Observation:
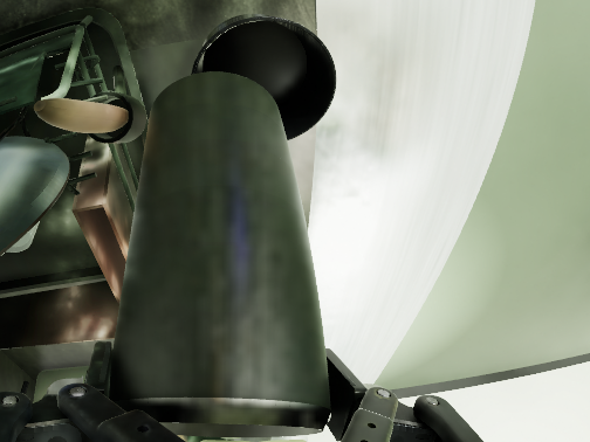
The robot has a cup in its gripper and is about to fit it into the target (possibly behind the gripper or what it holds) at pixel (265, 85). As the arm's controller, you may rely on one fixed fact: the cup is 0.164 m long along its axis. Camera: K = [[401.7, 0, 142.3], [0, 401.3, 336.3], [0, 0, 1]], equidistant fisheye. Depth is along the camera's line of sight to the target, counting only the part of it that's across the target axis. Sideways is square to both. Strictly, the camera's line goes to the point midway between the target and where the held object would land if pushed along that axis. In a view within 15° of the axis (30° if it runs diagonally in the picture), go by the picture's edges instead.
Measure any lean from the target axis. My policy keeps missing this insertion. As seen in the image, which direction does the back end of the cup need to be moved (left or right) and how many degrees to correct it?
Right, 8.0 degrees
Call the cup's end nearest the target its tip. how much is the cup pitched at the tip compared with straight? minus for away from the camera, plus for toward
+10.3°
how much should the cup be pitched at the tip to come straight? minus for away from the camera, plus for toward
-10.3°
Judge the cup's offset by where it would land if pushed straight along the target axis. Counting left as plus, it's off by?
34.5 mm
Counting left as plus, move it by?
-34.5 mm
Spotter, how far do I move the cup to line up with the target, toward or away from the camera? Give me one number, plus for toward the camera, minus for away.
+1.3 mm
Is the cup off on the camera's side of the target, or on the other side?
the other side
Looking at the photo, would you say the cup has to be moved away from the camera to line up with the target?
No
